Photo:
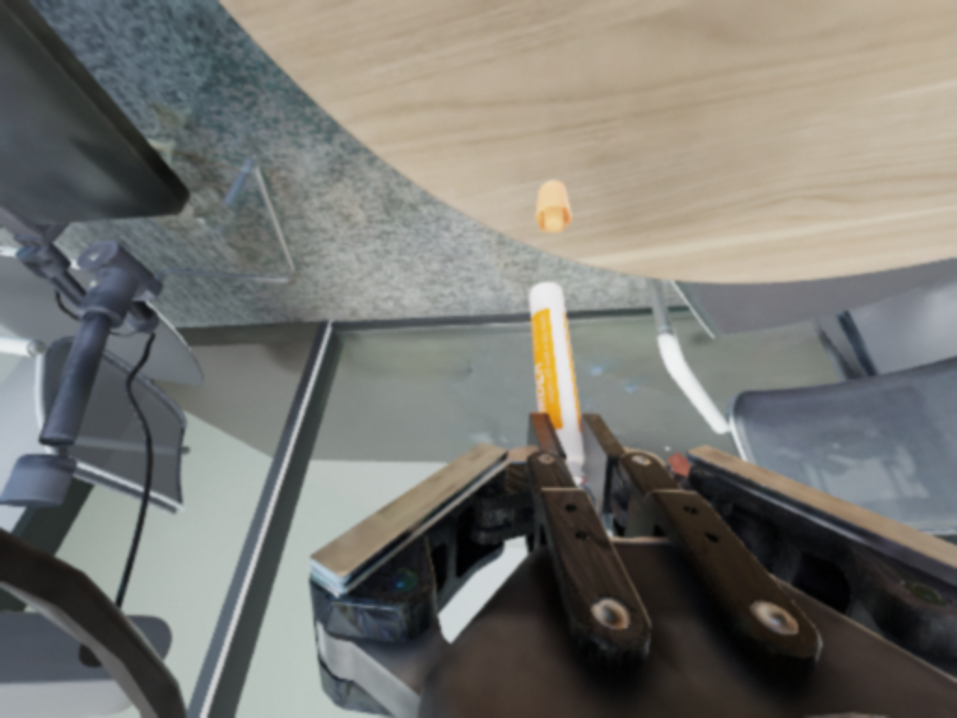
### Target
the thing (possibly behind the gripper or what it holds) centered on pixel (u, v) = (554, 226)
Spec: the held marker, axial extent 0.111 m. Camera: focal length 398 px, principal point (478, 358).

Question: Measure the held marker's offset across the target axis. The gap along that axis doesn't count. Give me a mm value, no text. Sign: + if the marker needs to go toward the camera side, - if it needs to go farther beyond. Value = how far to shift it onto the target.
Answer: 14.8
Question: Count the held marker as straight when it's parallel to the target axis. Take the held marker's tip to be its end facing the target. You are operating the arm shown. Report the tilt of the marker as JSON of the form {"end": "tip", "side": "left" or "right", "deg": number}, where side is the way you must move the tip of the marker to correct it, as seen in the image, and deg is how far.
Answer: {"end": "tip", "side": "right", "deg": 4}
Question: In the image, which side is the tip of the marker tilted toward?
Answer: Left
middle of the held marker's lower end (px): (545, 293)
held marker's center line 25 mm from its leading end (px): (550, 331)
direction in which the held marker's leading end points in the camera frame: [0.01, -0.84, 0.54]
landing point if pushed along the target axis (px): (544, 247)
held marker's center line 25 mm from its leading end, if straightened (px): (546, 331)
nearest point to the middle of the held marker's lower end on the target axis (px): (556, 272)
